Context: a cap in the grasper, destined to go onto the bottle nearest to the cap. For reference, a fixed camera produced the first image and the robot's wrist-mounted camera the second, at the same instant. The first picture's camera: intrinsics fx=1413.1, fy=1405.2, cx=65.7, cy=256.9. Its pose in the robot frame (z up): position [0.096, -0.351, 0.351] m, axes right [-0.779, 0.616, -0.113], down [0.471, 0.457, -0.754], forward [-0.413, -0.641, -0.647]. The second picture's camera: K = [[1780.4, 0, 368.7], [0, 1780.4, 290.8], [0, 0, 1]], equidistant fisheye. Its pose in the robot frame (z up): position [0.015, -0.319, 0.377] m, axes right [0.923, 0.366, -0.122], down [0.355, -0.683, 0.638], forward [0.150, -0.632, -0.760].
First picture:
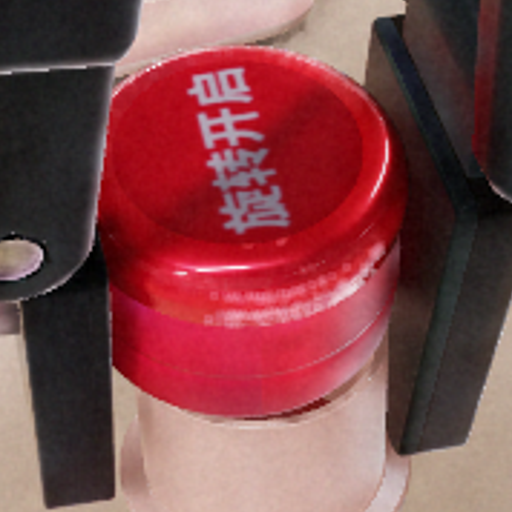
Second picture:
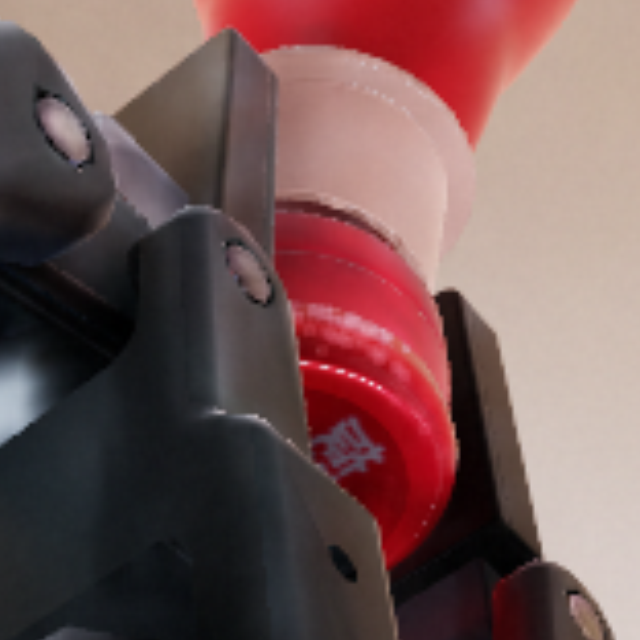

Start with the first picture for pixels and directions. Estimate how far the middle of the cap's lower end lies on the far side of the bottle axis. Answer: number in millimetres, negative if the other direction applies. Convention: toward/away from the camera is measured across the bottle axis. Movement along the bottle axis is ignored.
1.8
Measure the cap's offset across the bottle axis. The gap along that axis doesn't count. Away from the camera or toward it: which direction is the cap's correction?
Toward the camera.
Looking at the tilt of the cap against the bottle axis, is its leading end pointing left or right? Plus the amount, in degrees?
Left, 2°
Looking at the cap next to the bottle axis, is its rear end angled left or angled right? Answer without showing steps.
Right
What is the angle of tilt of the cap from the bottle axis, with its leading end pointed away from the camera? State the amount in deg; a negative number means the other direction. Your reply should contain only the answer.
11
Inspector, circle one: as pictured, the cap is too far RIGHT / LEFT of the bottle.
Left
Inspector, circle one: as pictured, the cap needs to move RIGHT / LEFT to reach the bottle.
Right
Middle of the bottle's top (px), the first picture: (257, 331)
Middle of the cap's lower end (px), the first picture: (234, 289)
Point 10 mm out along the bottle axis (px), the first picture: (254, 249)
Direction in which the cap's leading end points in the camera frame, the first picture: [0.09, 0.62, 0.78]
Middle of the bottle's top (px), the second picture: (295, 298)
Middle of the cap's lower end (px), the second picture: (281, 347)
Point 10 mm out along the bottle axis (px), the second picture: (277, 376)
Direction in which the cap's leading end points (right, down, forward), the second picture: [-0.03, -0.55, 0.84]
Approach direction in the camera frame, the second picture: [0.12, -0.64, 0.76]
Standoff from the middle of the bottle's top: 3.7 mm
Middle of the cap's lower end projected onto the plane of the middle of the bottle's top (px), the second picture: (288, 319)
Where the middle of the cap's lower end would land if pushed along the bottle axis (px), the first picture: (236, 319)
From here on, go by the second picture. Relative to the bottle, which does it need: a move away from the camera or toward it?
toward
